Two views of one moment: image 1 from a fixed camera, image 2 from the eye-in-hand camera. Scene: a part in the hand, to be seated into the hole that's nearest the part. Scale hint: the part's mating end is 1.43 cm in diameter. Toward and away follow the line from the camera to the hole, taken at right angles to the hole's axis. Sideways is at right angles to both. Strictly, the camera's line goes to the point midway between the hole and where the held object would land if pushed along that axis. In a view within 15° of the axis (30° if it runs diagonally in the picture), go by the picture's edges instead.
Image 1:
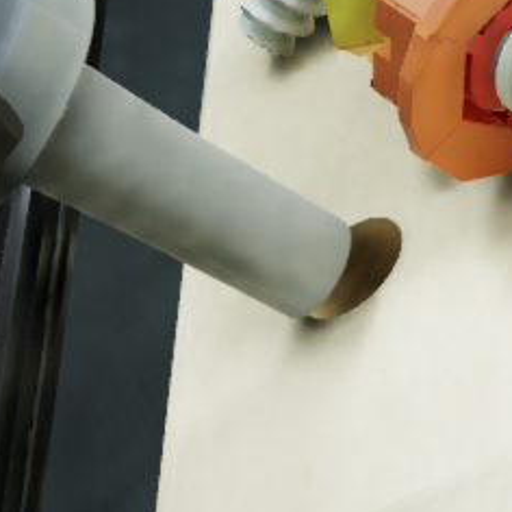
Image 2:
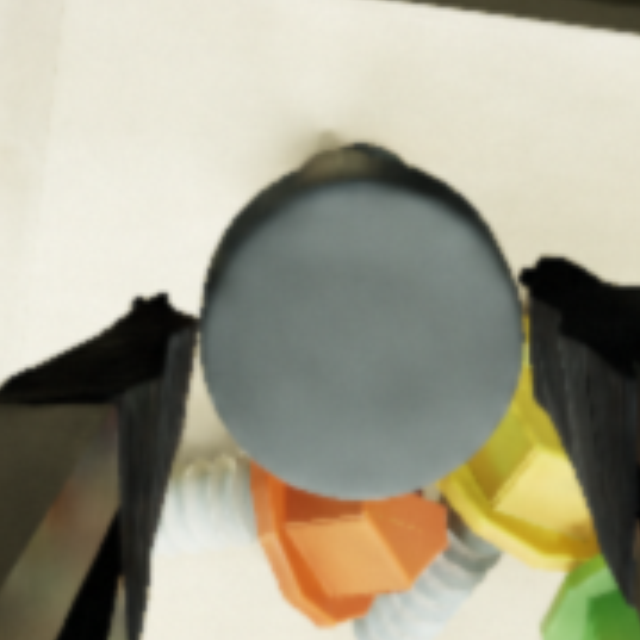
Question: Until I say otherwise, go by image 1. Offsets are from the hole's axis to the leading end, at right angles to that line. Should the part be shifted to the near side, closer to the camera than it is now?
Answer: No
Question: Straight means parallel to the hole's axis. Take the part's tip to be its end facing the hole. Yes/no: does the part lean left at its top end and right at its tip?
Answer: yes
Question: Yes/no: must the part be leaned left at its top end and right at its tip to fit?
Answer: no
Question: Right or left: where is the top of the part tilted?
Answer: left
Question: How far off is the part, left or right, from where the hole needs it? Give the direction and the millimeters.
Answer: 3.1 mm left
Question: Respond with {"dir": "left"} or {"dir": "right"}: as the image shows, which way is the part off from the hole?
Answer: {"dir": "left"}
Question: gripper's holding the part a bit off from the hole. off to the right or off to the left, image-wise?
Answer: to the left
